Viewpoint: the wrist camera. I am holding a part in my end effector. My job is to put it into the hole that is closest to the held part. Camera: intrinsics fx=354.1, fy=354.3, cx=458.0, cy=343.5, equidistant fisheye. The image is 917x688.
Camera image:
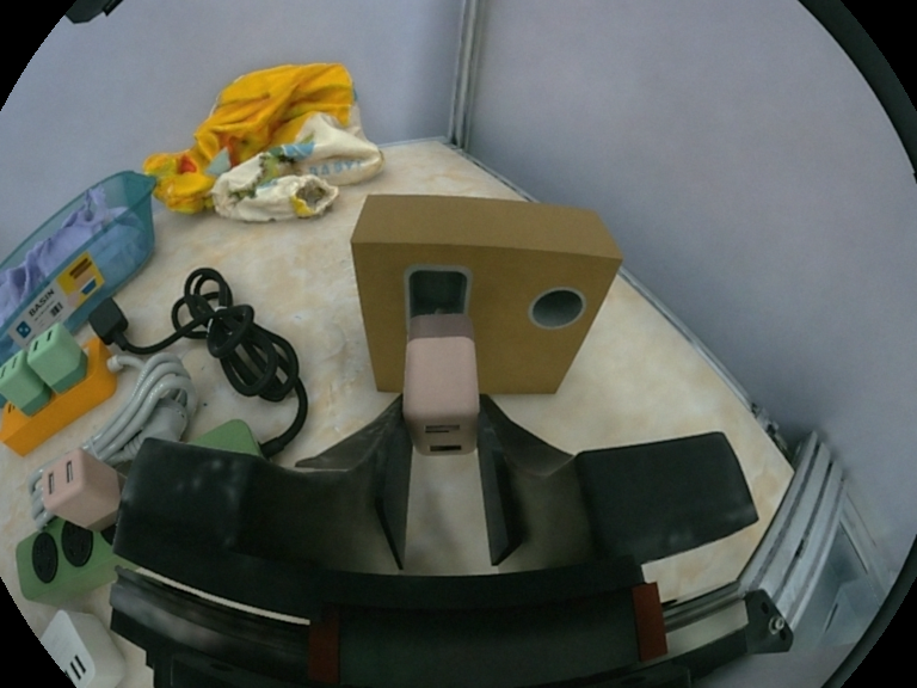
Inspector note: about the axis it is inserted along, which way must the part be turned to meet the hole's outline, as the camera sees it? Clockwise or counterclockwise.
clockwise
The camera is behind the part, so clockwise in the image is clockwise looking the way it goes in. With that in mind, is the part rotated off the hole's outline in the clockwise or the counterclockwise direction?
It's rotated off in the counterclockwise direction.
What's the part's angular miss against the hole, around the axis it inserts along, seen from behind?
6 degrees counterclockwise
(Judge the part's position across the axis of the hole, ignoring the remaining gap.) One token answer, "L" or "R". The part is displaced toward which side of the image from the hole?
R
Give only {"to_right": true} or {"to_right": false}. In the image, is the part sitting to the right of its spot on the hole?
{"to_right": true}
